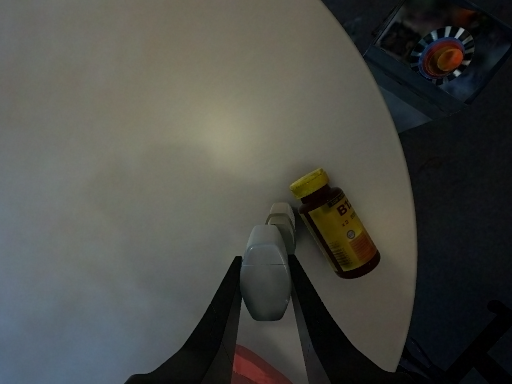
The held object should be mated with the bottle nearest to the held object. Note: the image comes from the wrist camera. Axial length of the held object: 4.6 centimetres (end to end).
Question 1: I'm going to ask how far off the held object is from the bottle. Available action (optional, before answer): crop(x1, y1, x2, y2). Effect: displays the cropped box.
crop(200, 190, 300, 290)
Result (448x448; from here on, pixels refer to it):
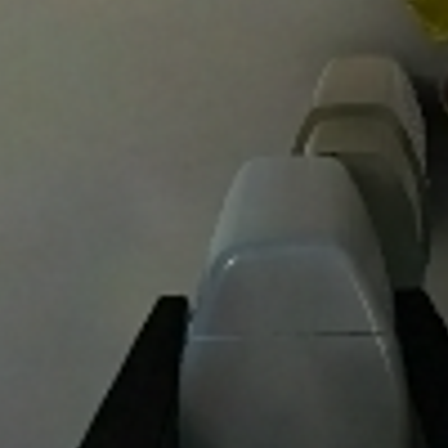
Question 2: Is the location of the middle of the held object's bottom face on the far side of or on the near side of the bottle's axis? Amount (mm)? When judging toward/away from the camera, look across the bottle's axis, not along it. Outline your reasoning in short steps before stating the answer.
Leading end at (297, 290), bottle at (350, 268)
Gap along the axis ≈ 4.6 mm
Pushed straight on, it lands at (299, 280)
Its miss has a component of 22.1 px to the far side
Scale that way ≈ 5.67 px/mm
Offset = 22.1 / 5.67 = 3.9 mm
Final answer: 3.9 mm to the far side
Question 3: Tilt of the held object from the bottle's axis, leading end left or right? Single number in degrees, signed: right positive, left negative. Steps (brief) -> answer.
Leading end at (297, 290)
30 mm back along its center line: (295, 367)
If it were straight, that would be at (278, 368)
The difference has a component of 16.9 px right
At about 7.25 px/mm, that's 16.9 / 7.25 = 2.3 mm
Its back end leans asin(2.3 / 30) = 4° that way, so its leading end points left
Final answer: -4
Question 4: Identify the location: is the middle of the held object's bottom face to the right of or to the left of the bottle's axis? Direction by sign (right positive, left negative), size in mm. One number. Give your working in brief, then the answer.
Leading end at (297, 290), bottle at (350, 268)
Gap along the axis ≈ 4.6 mm
Pushed straight on, it lands at (299, 280)
Its miss has a component of 48.2 px left
Scale that way ≈ 5.92 px/mm
Offset = 48.2 / 5.92 = 8.1 mm
Final answer: -8.1
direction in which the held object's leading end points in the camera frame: [0.05, -0.10, 0.99]
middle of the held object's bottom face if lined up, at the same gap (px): (349, 277)
